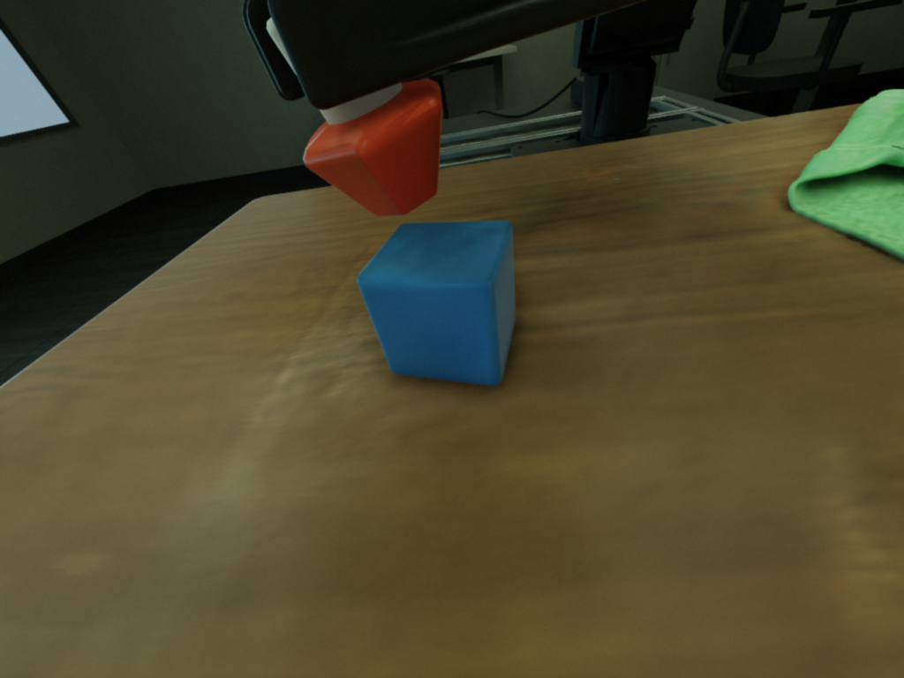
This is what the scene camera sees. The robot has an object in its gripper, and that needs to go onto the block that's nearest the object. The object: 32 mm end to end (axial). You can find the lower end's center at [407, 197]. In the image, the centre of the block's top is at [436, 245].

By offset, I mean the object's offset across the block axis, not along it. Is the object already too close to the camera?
No

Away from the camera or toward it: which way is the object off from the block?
away

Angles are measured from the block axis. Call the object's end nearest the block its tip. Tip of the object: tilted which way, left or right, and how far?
11° to the right

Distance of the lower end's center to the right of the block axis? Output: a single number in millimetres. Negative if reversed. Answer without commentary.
-4.2

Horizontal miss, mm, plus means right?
-4.2 mm

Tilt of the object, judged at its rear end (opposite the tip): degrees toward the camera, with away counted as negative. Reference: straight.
6°

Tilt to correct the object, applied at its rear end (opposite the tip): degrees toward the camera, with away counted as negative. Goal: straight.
-6°

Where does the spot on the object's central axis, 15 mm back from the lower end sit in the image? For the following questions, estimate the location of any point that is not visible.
[372, 121]

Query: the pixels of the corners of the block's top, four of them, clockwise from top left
[400, 221], [513, 217], [490, 281], [349, 278]

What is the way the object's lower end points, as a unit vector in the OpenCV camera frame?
[0.33, 0.63, 0.71]

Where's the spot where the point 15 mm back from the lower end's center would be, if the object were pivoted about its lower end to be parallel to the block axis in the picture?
[388, 114]

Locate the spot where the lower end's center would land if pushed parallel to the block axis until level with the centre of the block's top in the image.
[418, 246]

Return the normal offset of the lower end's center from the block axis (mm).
4.5 mm
